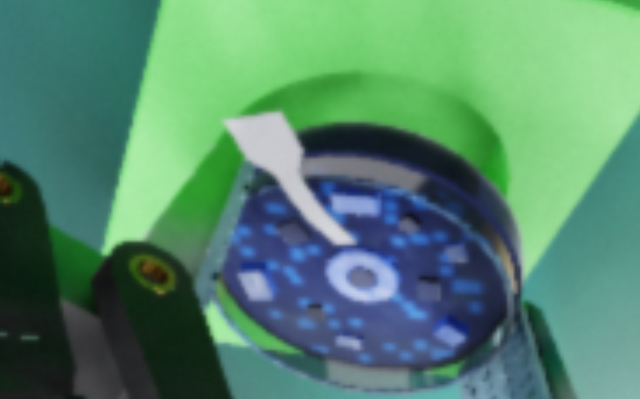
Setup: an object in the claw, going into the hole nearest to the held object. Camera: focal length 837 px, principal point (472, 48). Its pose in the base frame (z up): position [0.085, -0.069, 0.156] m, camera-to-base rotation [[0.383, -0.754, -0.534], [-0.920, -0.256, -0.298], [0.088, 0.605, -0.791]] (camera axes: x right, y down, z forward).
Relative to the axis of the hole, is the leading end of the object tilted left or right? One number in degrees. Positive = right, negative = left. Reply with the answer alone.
12
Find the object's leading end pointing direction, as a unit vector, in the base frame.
[0.01, -0.22, -0.98]
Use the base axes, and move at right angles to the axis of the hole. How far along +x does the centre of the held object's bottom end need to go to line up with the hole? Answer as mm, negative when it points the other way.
2.2
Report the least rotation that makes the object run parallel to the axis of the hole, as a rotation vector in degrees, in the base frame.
[13, 1, 0]
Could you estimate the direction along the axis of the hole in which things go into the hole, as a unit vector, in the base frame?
[0.00, 0.00, -1.00]
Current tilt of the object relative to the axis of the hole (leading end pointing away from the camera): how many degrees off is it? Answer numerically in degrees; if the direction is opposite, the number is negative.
3
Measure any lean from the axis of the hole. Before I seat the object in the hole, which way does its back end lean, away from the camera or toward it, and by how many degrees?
Toward the camera, by 3 degrees.
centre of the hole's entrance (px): (361, 187)
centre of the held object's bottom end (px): (378, 224)
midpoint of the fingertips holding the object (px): (364, 252)
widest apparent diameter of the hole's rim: 300 px
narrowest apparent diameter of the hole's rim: 209 px
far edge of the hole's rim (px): (361, 281)
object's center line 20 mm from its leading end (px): (357, 295)
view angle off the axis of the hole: 47 degrees
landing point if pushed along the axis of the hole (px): (378, 197)
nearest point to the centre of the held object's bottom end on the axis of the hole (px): (361, 213)
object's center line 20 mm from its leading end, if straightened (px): (378, 300)
